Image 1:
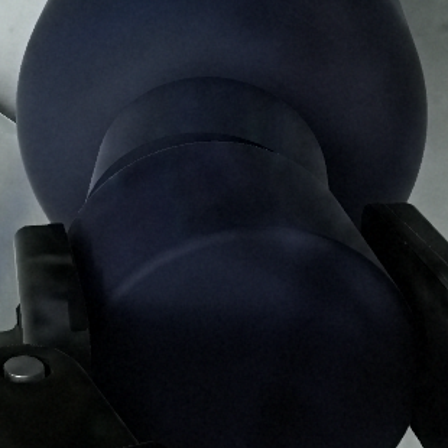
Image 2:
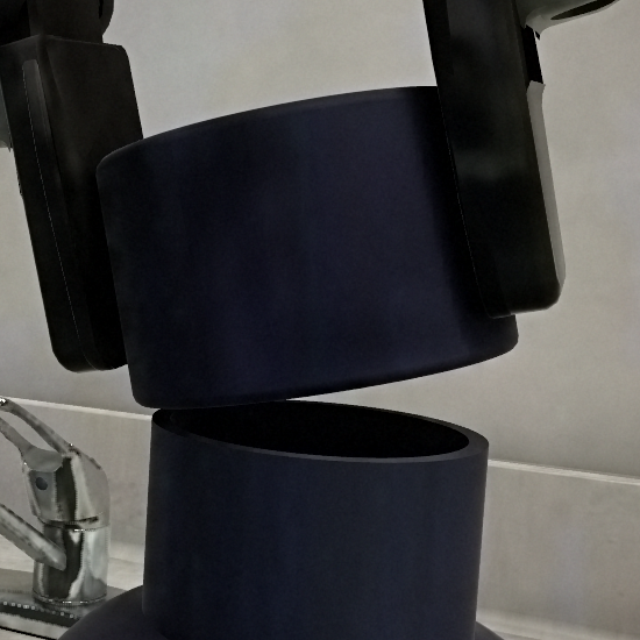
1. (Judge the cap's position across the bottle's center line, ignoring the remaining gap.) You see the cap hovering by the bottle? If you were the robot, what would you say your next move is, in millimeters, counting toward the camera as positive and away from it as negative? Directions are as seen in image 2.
+2 mm

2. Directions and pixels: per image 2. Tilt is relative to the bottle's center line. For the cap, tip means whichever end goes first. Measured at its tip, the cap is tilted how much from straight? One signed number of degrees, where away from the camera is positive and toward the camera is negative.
-2°

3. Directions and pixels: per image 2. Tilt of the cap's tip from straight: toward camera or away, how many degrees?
Toward, 2°

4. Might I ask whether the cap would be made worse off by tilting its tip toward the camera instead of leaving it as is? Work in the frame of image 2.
Yes

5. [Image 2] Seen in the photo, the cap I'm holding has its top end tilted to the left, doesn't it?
Yes
